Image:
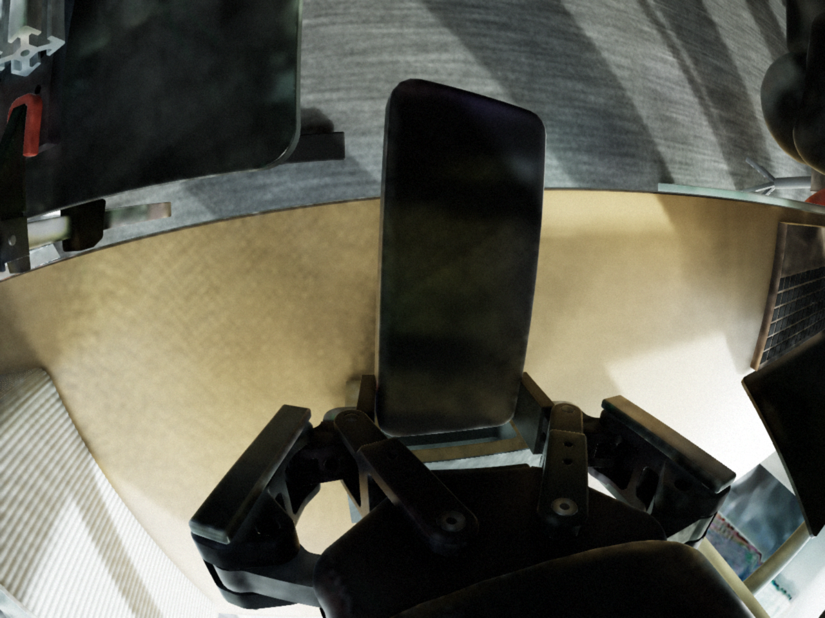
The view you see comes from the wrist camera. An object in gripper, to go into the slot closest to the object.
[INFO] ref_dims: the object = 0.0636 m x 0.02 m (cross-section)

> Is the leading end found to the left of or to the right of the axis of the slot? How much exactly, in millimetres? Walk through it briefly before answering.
Leading end at (443, 422), slot at (448, 431)
Gap along the axis ≈ 12.3 mm
Pushed straight in, it lands at (442, 442)
Its miss has a component of 5.6 px left
Scale that way ≈ 2.03 px/mm
Offset = 5.6 / 2.03 = 2.8 mm
Answer: 2.8 mm left
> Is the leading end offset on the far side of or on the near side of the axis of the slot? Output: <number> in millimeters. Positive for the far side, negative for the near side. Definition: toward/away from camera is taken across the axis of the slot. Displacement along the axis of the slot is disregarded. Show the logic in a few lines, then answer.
Leading end at (443, 422), slot at (448, 431)
Gap along the axis ≈ 12.3 mm
Pushed straight in, it lands at (442, 442)
Its miss has a component of 11.3 px to the near side
Scale that way ≈ 1.26 px/mm
Offset = 11.3 / 1.26 = 9.0 mm
Answer: -9.0
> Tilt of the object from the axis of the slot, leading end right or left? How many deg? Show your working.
Leading end at (443, 422)
50 mm back along its center line: (452, 322)
If it were straight, that would be at (449, 322)
The difference has a component of 3.0 px right
At about 2.46 px/mm, that's 3.0 / 2.46 = 1.2 mm
Its back end leans asin(1.2 / 50) = 1° that way, so its leading end points left
Answer: 1 degree left
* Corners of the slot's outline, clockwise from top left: (380, 422), (502, 411), (518, 437), (383, 452)
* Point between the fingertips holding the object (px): (443, 389)
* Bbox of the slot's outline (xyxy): [380, 411, 518, 452]
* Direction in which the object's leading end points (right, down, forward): [-0.04, 0.94, 0.33]
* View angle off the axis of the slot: 52 degrees
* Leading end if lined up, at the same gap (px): (450, 411)
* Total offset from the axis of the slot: 9.4 mm
